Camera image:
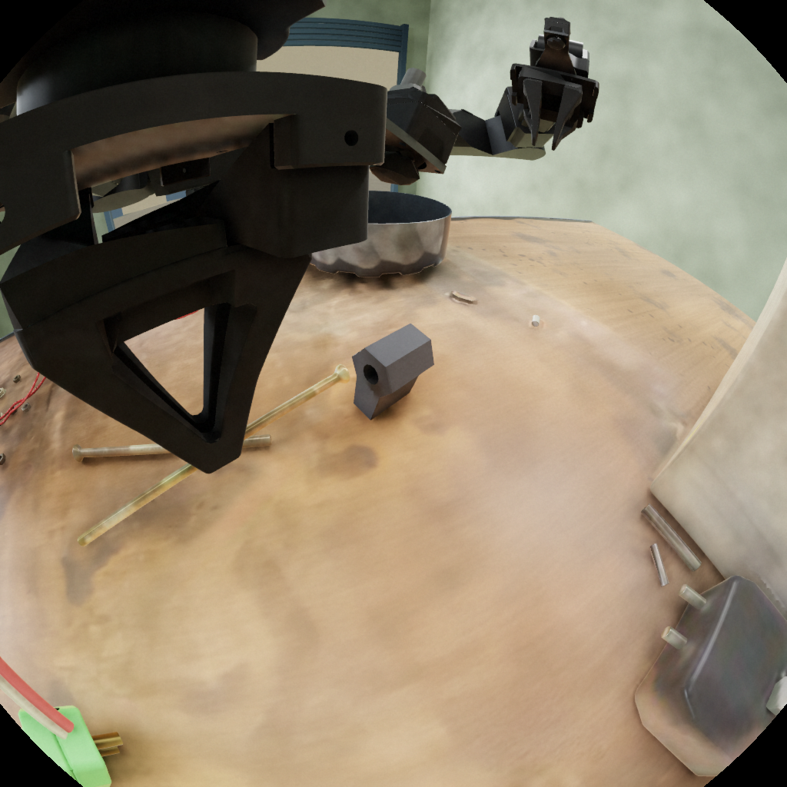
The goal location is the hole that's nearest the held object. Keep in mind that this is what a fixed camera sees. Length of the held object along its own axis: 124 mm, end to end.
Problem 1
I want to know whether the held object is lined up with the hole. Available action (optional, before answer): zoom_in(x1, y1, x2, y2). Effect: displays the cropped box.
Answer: zoom_in(290, 300, 420, 430)
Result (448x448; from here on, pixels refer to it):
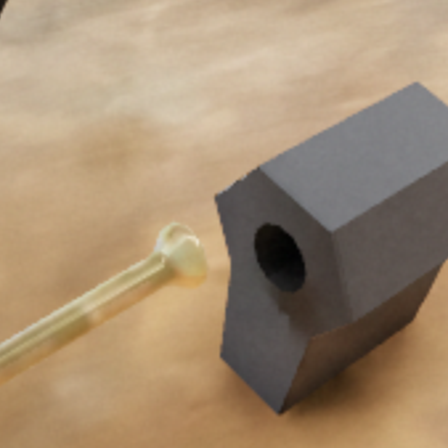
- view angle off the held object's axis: 64°
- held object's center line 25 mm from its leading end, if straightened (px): (17, 355)
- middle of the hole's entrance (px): (279, 258)
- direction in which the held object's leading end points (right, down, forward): [0.71, -0.48, 0.51]
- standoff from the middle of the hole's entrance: 9.4 mm
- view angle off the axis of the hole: 58°
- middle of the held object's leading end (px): (190, 252)
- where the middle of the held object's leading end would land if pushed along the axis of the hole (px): (249, 218)
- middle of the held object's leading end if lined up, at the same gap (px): (221, 294)
